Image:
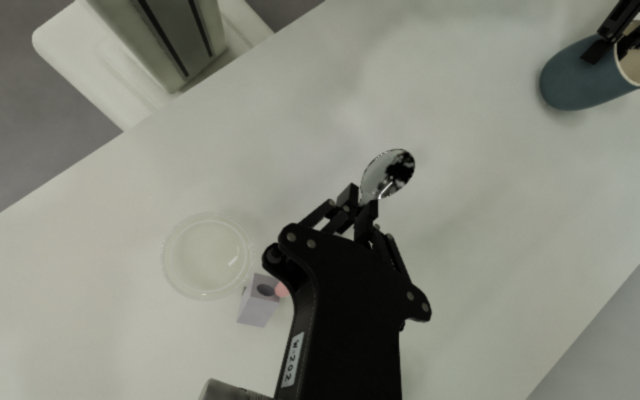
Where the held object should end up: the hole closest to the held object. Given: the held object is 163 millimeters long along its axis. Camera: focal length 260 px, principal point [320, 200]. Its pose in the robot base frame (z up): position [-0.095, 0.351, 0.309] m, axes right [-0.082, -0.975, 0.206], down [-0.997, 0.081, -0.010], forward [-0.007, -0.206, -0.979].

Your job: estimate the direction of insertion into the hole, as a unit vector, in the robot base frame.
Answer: [-0.73, 0.39, -0.57]
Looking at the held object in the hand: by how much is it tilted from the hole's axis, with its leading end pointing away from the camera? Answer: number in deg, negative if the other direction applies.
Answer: 3
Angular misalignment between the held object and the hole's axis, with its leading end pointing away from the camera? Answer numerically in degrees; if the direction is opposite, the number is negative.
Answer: 3
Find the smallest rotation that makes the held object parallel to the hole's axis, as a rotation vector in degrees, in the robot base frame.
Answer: [-1, 6, 6]
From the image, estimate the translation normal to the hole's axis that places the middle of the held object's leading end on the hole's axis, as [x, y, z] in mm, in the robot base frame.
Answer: [6.1, 10.6, -0.6]
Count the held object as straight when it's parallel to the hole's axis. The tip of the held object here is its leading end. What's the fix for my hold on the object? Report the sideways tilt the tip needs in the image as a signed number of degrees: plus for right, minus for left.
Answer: 8°
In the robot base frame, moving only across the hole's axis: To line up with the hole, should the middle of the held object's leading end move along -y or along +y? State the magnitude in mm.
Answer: 11 mm +y
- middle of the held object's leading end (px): [279, 294]
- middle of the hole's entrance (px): [265, 290]
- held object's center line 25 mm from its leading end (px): [292, 279]
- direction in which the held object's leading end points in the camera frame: [-0.53, 0.67, 0.52]
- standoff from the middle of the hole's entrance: 2 mm
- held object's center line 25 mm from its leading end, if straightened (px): [289, 276]
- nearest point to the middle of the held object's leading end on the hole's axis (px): [266, 289]
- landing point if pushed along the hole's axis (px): [278, 295]
